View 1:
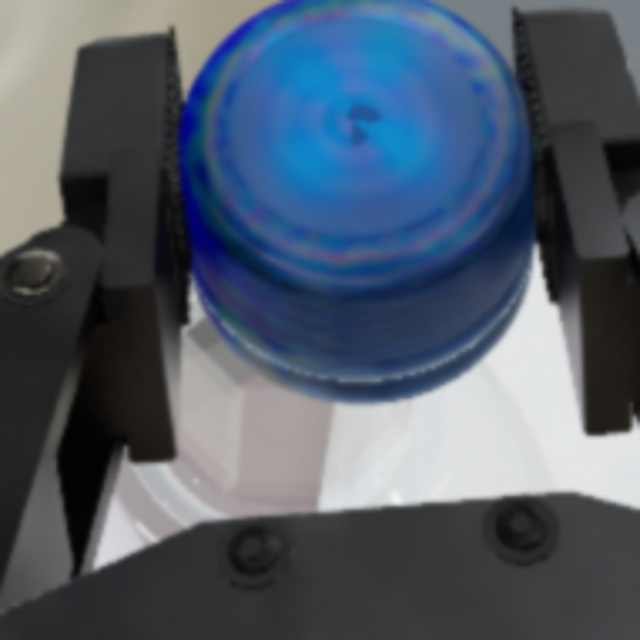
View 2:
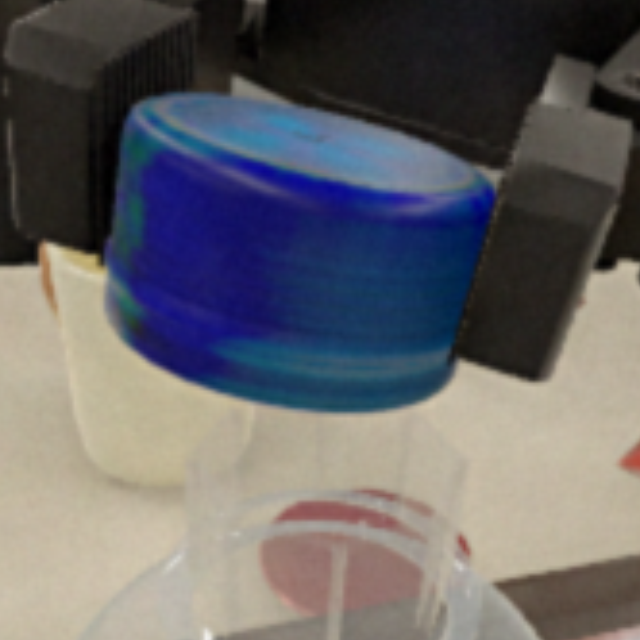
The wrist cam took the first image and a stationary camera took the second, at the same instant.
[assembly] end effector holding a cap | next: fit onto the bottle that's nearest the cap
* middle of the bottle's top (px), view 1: (290, 285)
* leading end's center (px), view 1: (360, 238)
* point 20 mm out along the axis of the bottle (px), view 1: (303, 134)
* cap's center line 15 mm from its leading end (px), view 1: (354, 136)
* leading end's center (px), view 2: (286, 331)
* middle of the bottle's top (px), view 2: (330, 460)
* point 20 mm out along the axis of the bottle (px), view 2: (343, 256)
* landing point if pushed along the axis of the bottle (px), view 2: (283, 430)
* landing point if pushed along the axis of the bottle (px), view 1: (351, 316)
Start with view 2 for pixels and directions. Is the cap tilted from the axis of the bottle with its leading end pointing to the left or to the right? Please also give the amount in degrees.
left, 8 degrees
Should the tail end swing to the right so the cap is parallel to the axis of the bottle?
no
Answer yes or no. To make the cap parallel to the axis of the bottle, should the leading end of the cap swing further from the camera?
yes
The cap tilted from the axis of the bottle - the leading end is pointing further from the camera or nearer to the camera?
nearer
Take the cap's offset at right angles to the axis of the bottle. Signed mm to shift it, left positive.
-4.5 mm
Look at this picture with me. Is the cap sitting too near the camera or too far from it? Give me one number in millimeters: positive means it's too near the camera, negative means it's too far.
-4.7 mm
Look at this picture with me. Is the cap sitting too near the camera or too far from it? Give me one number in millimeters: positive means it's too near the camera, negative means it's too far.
-4.7 mm
